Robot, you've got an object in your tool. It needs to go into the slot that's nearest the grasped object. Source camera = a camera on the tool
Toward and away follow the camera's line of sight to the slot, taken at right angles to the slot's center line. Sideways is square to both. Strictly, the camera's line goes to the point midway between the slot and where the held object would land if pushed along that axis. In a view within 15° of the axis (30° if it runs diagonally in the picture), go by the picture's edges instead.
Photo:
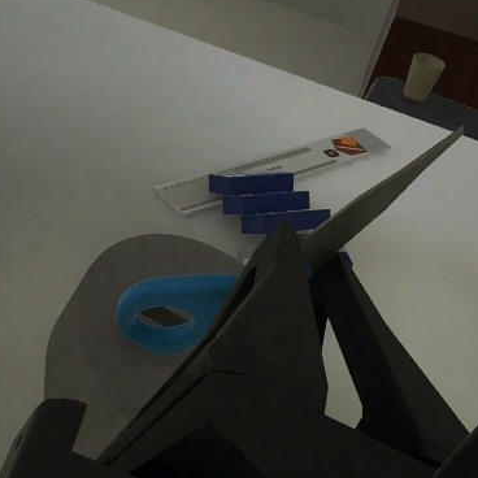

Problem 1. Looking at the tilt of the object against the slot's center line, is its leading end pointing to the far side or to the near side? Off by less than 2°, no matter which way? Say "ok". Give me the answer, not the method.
far side
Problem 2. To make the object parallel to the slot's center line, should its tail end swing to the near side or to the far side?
far side
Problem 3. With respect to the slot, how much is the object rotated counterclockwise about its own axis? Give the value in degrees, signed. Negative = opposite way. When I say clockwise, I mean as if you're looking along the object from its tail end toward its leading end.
6.1
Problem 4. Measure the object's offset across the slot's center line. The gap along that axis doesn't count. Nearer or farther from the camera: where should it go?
farther
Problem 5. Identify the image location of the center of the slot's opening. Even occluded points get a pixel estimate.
(207, 340)
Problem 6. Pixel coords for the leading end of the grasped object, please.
(182, 356)
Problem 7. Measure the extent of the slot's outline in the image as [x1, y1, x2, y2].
[137, 298, 271, 380]
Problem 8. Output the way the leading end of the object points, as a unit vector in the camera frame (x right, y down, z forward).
[-0.45, 0.35, 0.82]
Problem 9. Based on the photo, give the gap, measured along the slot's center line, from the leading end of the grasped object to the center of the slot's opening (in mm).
12 mm
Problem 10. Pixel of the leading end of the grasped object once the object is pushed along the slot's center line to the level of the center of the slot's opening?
(167, 372)
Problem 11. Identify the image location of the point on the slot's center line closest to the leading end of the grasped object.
(222, 324)
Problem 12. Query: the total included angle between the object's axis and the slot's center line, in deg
11.8°
